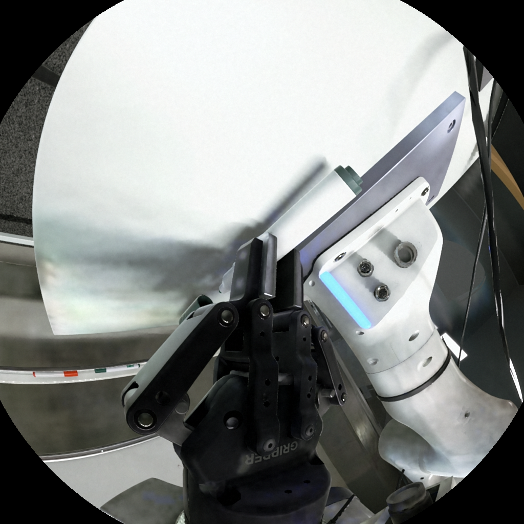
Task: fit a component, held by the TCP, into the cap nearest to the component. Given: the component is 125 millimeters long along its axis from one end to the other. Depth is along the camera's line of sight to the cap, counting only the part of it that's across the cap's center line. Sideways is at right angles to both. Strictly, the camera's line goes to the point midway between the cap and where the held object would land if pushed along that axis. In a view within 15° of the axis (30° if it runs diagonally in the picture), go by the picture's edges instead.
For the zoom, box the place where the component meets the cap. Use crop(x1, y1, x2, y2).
crop(170, 270, 270, 370)
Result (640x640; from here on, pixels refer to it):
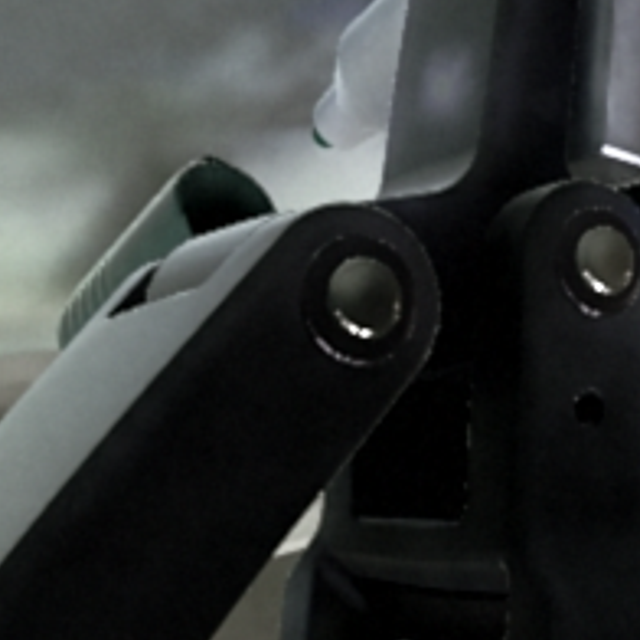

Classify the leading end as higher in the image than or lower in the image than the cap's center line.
lower

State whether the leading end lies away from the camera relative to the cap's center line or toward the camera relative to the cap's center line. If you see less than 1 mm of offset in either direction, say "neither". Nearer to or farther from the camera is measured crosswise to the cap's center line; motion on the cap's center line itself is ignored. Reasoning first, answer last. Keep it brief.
Leading end at (320, 140), cap at (230, 212)
Gap along the axis ≈ 23.1 mm
Pushed straight in, it lands at (230, 231)
Its miss has a component of 13.4 px toward the camera
Scale that way ≈ 5.27 px/mm
Offset = 13.4 / 5.27 = 2.5 mm
=> toward

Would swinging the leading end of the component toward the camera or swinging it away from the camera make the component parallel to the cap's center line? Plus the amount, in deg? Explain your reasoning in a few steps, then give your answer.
Leading end at (320, 140)
10 mm back along its center line: (363, 101)
If it were straight, that would be at (365, 95)
The difference has a component of 5.4 px toward the camera
At about 5.2 px/mm, that's 5.4 / 5.2 = 1.0 mm
Its tail end leans asin(1.0 / 10) = 6° that way, so its leading end points away from the camera
=> toward, 6 degrees
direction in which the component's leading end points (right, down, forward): [-0.64, 0.55, 0.53]
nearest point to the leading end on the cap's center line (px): (319, 120)
